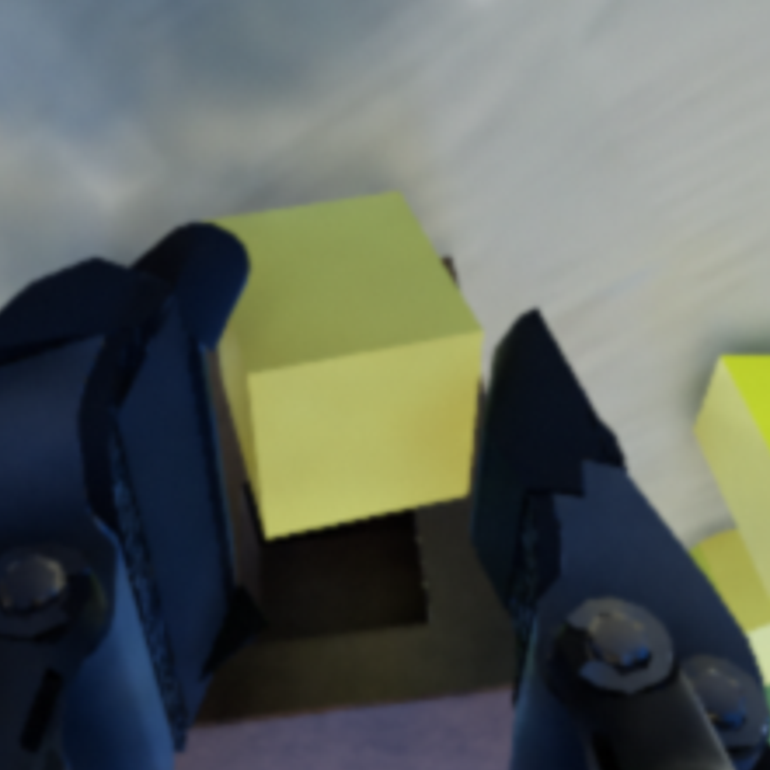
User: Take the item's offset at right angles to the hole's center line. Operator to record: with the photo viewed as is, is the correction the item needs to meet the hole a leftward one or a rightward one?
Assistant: Leftward
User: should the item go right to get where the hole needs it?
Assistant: no
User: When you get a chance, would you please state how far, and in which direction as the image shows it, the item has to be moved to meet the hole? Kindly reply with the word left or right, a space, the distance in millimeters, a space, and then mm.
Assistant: left 4.7 mm
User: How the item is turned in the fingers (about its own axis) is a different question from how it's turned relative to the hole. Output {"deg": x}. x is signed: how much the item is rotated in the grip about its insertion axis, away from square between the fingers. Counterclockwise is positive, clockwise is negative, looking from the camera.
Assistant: {"deg": 16.5}
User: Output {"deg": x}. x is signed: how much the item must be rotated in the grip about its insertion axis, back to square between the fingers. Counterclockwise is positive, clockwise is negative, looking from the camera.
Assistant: {"deg": -16.5}
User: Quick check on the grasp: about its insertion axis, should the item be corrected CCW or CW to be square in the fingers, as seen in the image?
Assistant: CW
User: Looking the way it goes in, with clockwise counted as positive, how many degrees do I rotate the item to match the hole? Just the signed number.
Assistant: +11.8
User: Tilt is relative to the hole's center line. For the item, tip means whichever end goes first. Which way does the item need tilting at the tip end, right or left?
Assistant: Right
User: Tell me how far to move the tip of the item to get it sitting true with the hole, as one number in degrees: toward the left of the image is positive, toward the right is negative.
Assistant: -6.5°
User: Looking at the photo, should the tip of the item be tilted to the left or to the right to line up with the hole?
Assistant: To the right.
